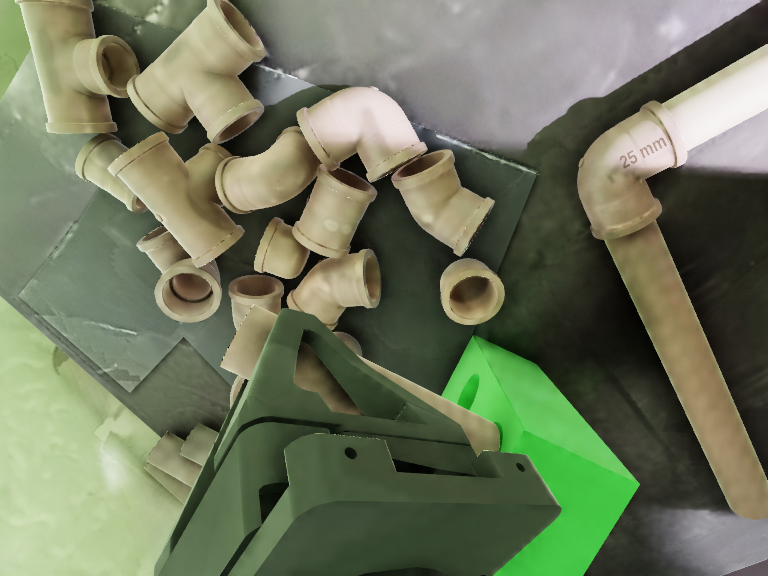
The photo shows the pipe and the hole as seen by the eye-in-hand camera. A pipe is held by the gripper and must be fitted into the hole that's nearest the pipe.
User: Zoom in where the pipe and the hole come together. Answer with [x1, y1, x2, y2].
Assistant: [280, 236, 620, 576]
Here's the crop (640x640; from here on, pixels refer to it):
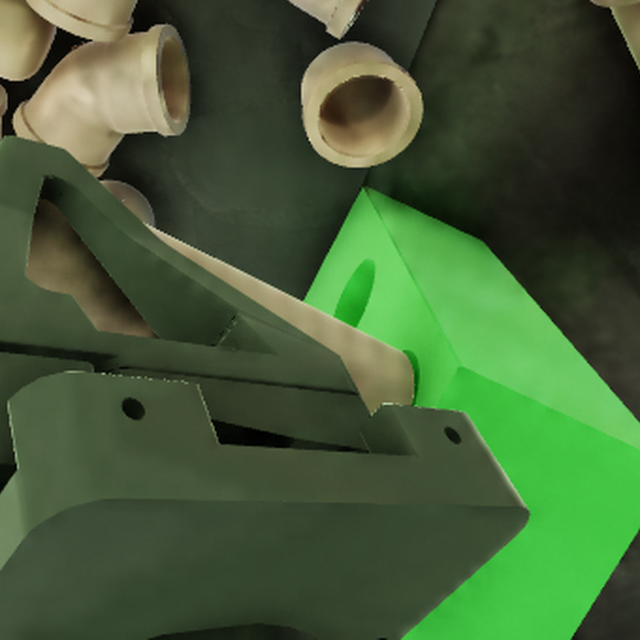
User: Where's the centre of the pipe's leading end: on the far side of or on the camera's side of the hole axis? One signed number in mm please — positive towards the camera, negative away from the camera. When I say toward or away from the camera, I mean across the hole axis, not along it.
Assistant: 1.6
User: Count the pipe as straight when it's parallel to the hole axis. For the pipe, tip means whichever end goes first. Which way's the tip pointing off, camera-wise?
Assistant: Away from the camera.
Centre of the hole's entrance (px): (385, 412)
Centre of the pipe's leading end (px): (378, 407)
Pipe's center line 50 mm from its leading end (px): (180, 311)
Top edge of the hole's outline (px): (409, 349)
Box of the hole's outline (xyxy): [354, 350, 419, 479]
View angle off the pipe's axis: 61°
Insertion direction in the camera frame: [0.90, 0.43, 0.01]
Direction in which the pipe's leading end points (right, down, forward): [0.87, 0.46, 0.17]
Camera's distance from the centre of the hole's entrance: 20.8 cm
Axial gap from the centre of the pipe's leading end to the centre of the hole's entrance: 2.5 mm
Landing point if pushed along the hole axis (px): (388, 411)
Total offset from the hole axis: 1.7 mm
